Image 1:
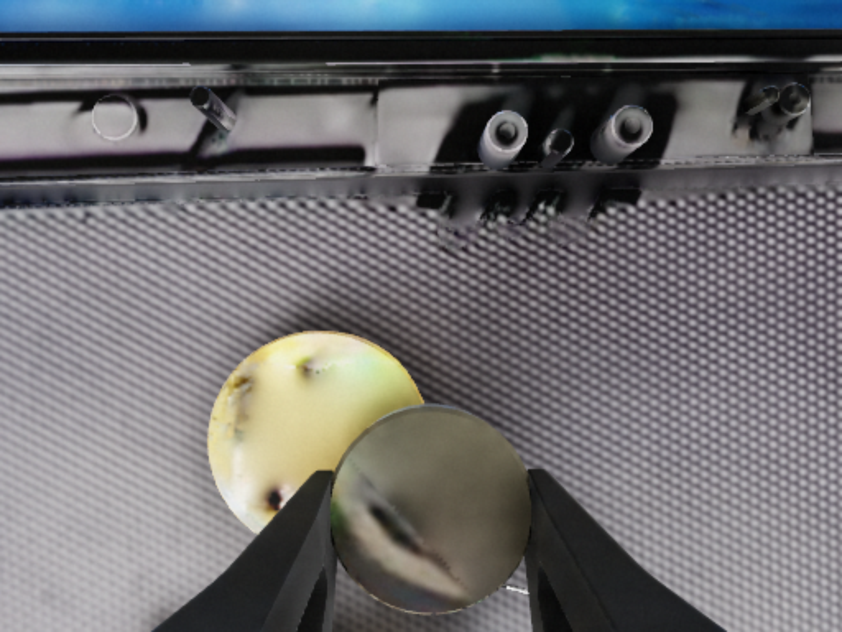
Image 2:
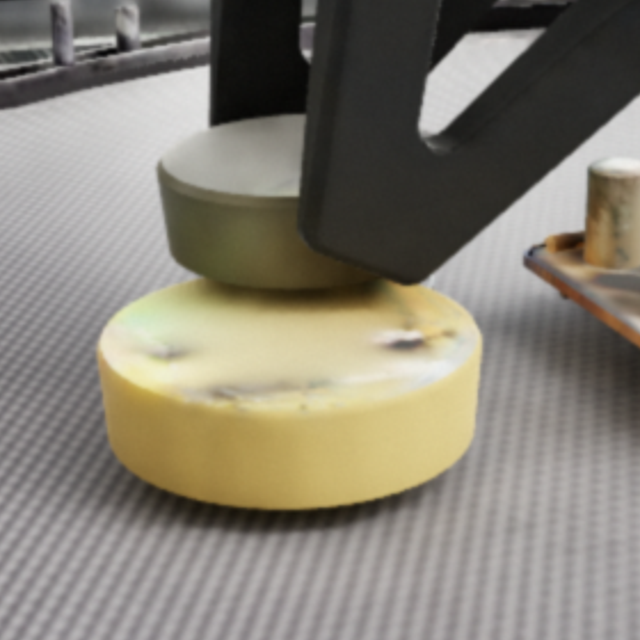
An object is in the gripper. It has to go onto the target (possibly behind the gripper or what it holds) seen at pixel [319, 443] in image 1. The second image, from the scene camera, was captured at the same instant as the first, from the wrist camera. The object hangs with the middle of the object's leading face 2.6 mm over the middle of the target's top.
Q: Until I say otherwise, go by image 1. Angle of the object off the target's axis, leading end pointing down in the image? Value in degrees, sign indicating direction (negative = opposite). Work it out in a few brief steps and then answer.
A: Leading end at (429, 494)
10 mm back along its center line: (430, 512)
If it were straight, that would be at (430, 513)
The difference has a component of 1.4 px up in the image
At about 6.4 px/mm, that's 1.4 / 6.4 = 0.2 mm
Its tail end leans asin(0.2 / 10) = 1° that way, so its leading end points down in the image
Answer: 1
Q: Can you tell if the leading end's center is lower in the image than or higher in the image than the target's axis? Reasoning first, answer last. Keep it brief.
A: Leading end at (429, 494), target at (319, 443)
Gap along the axis ≈ 2.6 mm
Pushed straight on, it lands at (429, 490)
Its miss has a component of 46.7 px down in the image
Scale that way ≈ 5.72 px/mm
Offset = 46.7 / 5.72 = 8.2 mm
Answer: lower
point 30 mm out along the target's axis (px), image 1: (284, 494)
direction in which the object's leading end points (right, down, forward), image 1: [0.00, 0.00, 1.00]
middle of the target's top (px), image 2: (288, 329)
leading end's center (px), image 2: (306, 238)
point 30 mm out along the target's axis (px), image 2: (281, 39)
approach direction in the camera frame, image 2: [0.02, 0.93, 0.36]
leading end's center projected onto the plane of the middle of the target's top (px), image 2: (306, 260)
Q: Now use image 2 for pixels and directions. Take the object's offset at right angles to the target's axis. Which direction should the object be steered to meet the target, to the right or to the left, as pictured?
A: It should be steered to the left.
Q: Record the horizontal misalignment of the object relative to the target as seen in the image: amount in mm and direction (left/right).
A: 2.1 mm right
